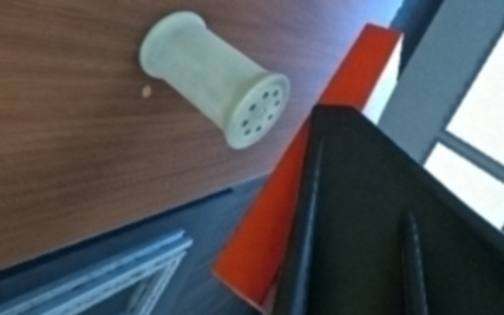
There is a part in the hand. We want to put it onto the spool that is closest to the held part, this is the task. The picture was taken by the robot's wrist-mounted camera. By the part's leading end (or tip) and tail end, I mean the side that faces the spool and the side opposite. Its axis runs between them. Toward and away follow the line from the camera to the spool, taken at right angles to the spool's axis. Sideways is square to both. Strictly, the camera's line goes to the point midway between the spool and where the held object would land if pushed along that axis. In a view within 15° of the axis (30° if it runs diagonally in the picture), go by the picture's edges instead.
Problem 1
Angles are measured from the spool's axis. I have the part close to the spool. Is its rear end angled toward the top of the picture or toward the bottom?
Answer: Top
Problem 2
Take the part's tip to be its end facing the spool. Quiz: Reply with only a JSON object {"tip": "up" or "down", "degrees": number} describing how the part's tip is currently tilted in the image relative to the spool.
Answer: {"tip": "down", "degrees": 11}
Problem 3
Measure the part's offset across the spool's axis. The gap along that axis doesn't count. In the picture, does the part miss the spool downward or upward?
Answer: It misses upward in the picture.
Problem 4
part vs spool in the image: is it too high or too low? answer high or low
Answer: high
